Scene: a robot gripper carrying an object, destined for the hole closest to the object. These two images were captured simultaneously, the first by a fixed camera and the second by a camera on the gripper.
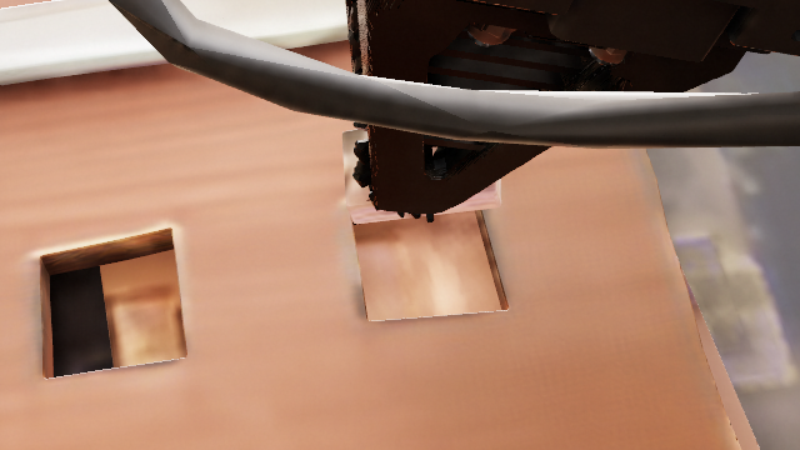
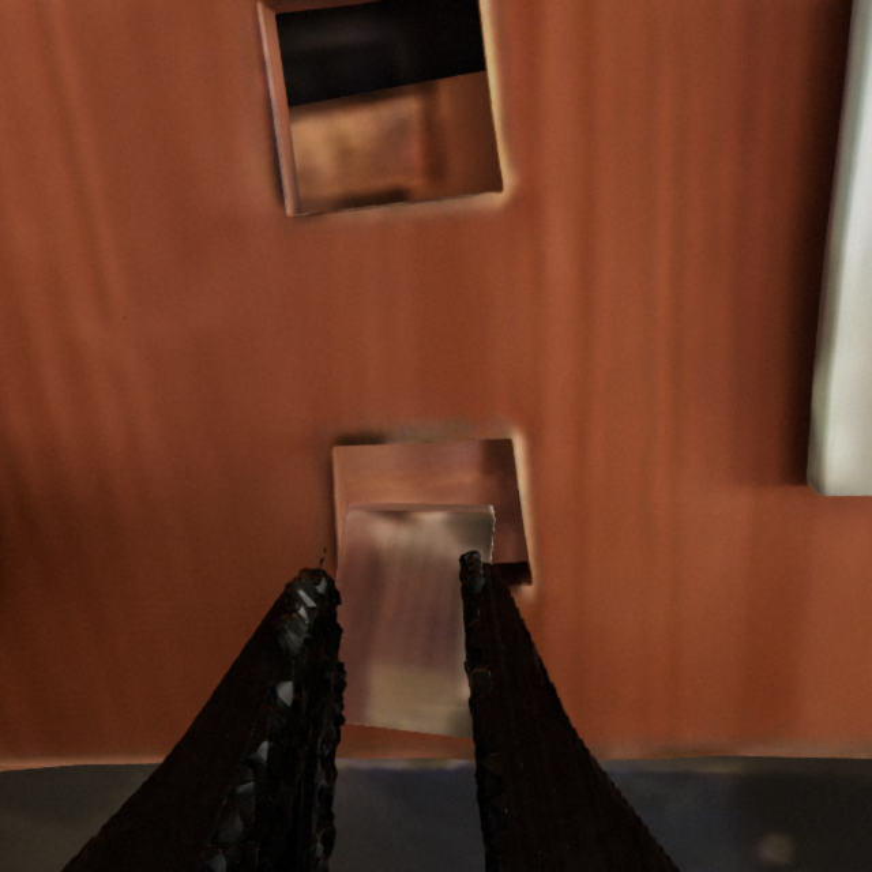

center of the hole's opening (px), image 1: (423, 252)
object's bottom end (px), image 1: (424, 177)
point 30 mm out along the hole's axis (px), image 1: (420, 172)
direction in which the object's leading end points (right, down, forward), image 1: [0.24, 0.57, 0.78]
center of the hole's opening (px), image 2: (426, 518)
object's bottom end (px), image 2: (409, 606)
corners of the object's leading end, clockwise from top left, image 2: (342, 490), (493, 504), (473, 718), (328, 703)
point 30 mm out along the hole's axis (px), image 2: (409, 607)
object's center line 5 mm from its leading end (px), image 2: (406, 619)
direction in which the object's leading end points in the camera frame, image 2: [0.04, -0.13, 0.99]
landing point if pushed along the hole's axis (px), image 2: (425, 521)
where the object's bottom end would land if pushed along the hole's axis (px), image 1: (426, 252)

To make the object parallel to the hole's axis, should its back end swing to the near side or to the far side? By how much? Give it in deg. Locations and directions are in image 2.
far side, 12 deg

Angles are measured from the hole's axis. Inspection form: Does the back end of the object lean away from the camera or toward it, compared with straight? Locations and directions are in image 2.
The back end leans 12° toward the camera.

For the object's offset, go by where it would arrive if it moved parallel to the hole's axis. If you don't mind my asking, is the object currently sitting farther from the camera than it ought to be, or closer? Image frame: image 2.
farther

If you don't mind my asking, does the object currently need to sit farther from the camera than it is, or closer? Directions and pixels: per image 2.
closer
